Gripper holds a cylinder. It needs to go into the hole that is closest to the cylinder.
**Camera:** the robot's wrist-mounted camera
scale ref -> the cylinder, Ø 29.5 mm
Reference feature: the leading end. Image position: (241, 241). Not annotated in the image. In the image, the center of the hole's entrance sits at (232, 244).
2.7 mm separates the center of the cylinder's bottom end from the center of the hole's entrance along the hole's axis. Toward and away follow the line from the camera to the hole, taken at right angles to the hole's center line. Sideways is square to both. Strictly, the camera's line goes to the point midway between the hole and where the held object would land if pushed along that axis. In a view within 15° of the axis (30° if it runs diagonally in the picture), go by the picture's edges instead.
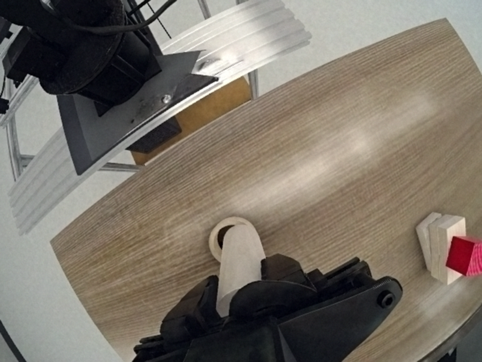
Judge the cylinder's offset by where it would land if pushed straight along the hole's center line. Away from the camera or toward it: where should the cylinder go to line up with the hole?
Away from it
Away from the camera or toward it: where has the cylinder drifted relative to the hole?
Toward it
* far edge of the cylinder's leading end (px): (235, 256)
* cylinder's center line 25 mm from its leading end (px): (242, 253)
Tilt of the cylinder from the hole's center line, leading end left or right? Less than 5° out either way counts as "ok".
left
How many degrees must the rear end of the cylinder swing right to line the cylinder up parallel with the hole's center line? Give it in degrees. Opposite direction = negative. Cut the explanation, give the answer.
-8.5
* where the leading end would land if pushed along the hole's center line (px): (241, 240)
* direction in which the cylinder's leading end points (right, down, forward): [-0.03, -0.10, 0.99]
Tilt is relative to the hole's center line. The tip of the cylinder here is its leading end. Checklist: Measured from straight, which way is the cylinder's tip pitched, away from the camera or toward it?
The tip is pitched 2.3° toward the camera.
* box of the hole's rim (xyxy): [213, 225, 252, 262]
